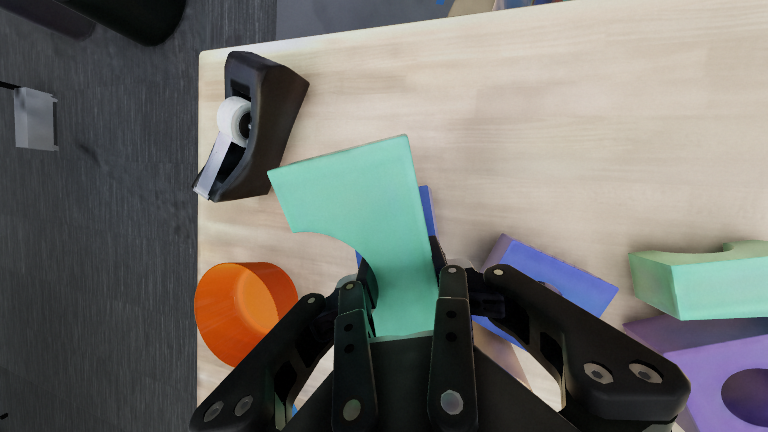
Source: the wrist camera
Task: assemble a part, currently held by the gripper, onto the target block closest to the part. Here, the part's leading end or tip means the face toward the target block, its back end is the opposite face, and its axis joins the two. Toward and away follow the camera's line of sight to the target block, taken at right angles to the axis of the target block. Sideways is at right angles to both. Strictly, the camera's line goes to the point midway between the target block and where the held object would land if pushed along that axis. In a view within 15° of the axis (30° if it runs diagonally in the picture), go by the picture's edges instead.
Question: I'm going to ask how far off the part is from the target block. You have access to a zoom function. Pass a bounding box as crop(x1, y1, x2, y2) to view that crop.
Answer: crop(220, 90, 560, 430)
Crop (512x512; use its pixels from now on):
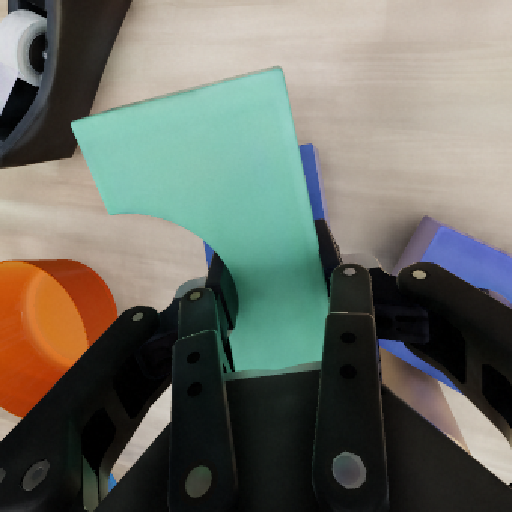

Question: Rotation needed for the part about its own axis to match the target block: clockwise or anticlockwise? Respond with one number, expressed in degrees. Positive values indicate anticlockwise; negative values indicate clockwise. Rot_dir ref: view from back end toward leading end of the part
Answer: -1

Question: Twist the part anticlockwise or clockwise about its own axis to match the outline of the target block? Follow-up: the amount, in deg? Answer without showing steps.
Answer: Clockwise, 1 degree

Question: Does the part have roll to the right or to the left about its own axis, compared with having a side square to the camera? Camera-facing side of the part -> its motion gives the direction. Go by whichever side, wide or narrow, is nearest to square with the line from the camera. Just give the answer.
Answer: Left

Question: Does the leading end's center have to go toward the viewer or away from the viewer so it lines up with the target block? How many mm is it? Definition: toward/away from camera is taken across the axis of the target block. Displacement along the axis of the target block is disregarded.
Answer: Toward, 4.7 mm

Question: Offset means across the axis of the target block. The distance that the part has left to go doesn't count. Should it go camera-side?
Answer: Yes.

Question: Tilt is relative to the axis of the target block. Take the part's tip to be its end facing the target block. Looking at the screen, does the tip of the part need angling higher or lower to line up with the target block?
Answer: Lower
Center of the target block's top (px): (258, 216)
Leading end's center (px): (239, 239)
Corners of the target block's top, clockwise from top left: (190, 164), (313, 141), (333, 274), (209, 283)
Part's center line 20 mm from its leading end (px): (235, 261)
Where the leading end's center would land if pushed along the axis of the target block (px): (256, 227)
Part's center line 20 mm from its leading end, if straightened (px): (225, 248)
